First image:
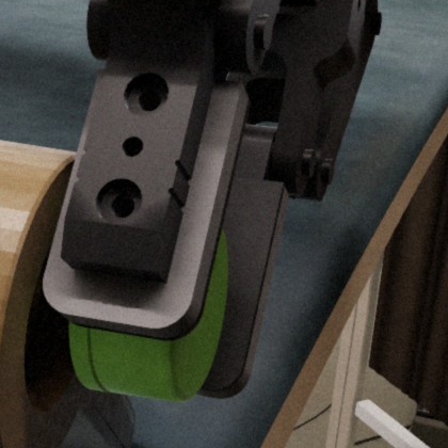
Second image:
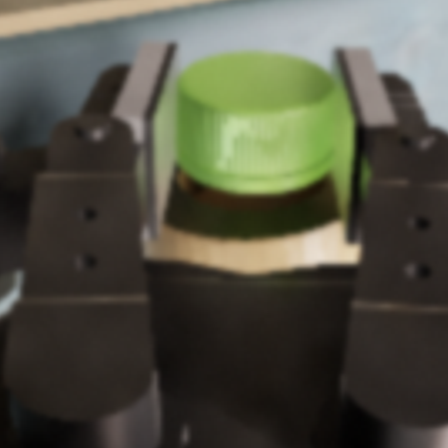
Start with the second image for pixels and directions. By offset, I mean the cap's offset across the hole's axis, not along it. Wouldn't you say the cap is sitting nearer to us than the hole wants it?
Yes
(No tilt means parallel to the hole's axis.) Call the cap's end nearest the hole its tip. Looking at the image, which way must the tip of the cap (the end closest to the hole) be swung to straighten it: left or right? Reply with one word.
right
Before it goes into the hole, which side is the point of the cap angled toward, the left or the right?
It's angled toward the left.
